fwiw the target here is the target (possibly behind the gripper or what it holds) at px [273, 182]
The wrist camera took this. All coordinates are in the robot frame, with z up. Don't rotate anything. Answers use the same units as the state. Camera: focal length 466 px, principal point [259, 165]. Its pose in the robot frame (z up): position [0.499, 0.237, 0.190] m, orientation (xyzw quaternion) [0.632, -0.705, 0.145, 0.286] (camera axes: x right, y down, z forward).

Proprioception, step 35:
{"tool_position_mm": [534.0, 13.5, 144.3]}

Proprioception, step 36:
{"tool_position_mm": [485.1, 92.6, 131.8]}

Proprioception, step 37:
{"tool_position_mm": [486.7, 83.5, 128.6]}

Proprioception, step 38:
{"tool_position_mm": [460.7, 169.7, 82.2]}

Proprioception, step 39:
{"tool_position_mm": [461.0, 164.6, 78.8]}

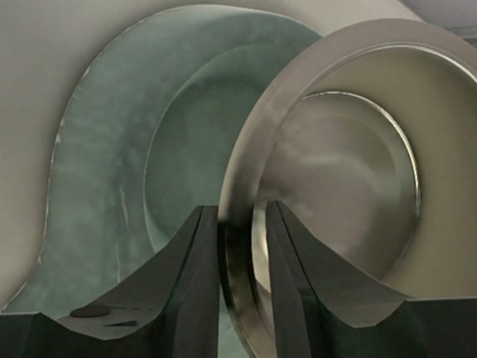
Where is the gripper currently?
[461.0, 164.6, 78.8]
